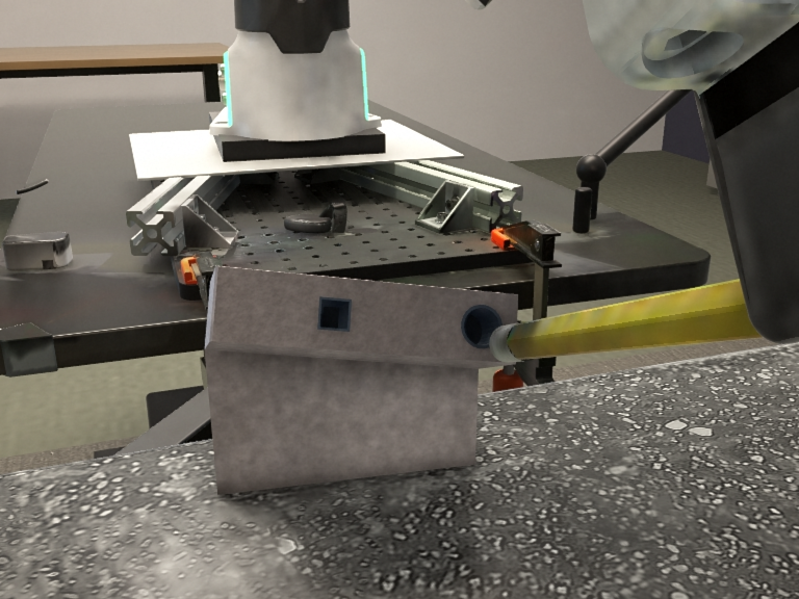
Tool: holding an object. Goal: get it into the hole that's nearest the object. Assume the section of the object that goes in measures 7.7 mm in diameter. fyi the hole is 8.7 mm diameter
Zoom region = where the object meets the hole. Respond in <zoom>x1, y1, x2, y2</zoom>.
<zoom>430, 260, 580, 410</zoom>
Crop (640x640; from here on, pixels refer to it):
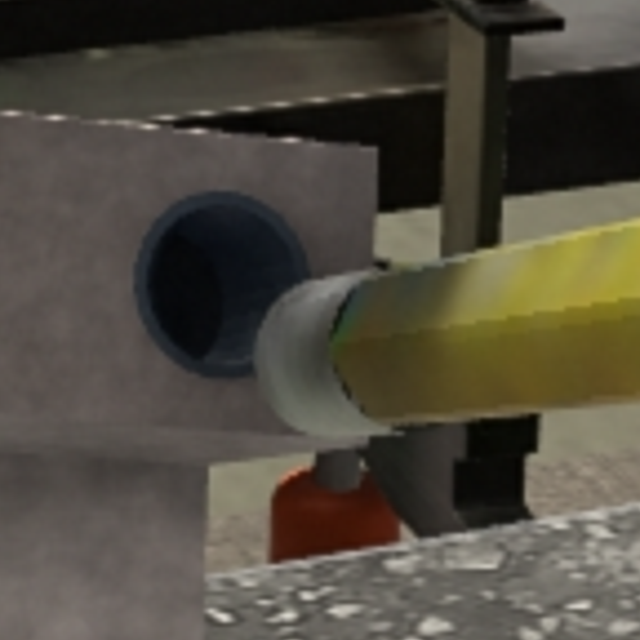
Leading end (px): [312, 360]
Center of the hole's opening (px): [223, 284]
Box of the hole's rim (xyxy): [147, 204, 298, 365]
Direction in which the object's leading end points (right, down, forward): [-0.24, 0.10, 0.97]
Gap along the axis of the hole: 16.1 mm
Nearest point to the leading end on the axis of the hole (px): [339, 254]
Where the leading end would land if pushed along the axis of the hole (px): [197, 382]
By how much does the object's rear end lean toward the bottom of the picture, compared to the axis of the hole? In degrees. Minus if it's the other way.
1
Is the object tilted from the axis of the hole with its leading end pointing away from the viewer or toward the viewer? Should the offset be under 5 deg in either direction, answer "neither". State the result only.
neither
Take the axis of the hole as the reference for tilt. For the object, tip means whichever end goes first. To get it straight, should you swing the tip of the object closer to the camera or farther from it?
closer
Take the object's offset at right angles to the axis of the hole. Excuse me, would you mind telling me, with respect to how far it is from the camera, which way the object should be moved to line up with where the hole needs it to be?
Farther from the camera
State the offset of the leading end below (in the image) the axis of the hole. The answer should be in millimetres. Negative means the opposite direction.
4.8
